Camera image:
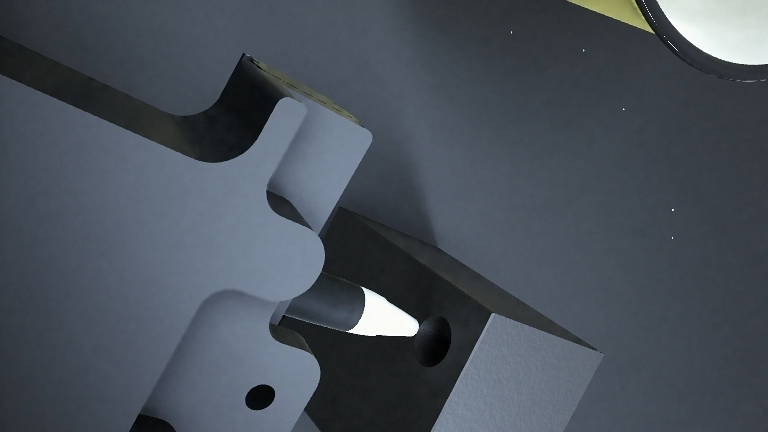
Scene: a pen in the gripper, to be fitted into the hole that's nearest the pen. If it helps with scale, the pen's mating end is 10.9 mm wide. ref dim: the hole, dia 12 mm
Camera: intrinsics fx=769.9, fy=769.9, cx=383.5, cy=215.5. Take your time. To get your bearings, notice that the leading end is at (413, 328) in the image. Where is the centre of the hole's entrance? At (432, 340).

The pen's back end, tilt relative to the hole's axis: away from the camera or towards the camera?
away
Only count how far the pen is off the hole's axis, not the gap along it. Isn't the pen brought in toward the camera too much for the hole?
No
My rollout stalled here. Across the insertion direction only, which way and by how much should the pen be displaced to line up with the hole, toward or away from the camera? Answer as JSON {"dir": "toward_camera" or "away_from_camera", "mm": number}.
{"dir": "toward_camera", "mm": 4.1}
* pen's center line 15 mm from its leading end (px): (362, 311)
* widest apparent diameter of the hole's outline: 53 px
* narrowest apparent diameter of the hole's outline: 35 px
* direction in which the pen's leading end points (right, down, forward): [0.77, 0.32, 0.56]
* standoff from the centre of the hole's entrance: 2.9 mm
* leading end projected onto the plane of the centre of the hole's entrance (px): (422, 330)
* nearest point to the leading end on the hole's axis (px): (423, 338)
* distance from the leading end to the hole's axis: 4.4 mm
